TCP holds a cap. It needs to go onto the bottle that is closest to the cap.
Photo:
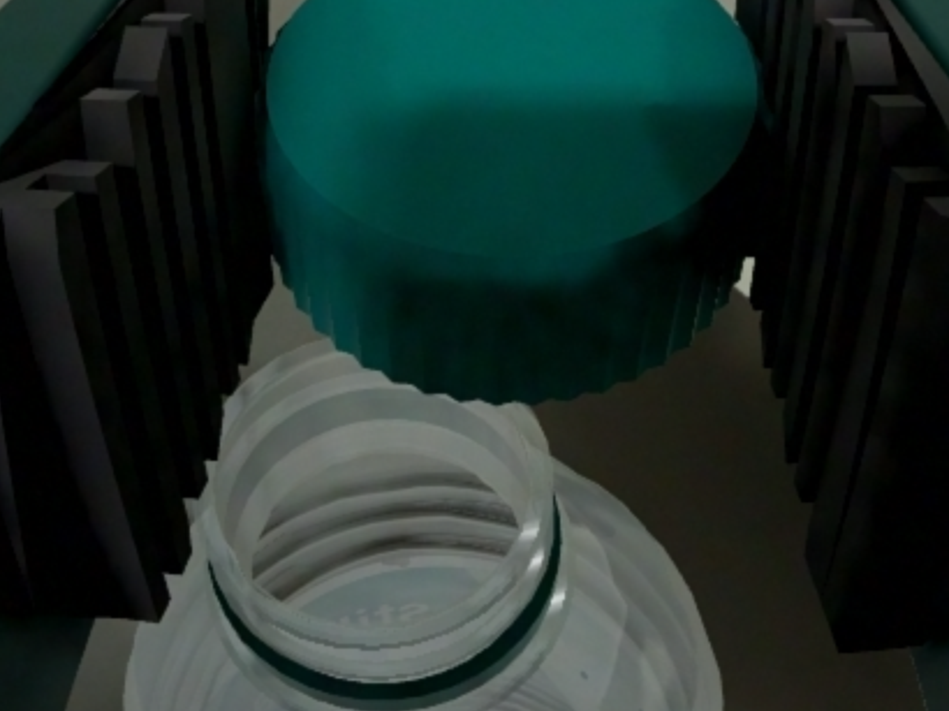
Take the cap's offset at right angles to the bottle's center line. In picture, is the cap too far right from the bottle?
Yes
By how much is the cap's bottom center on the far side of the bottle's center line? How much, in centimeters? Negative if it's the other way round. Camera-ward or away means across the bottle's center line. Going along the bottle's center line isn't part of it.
0.83
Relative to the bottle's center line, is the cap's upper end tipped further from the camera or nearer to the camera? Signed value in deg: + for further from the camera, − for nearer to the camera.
2.8
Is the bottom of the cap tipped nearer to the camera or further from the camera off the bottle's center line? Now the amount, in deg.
Nearer, 2.8°
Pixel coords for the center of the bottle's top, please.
[369, 475]
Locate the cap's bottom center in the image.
[510, 201]
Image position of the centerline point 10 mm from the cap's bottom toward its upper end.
[511, 90]
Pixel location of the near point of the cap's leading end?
[542, 405]
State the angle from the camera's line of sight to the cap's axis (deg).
42.0°
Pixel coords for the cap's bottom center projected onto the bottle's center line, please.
[337, 319]
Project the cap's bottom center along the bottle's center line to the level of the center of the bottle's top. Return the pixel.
[509, 372]
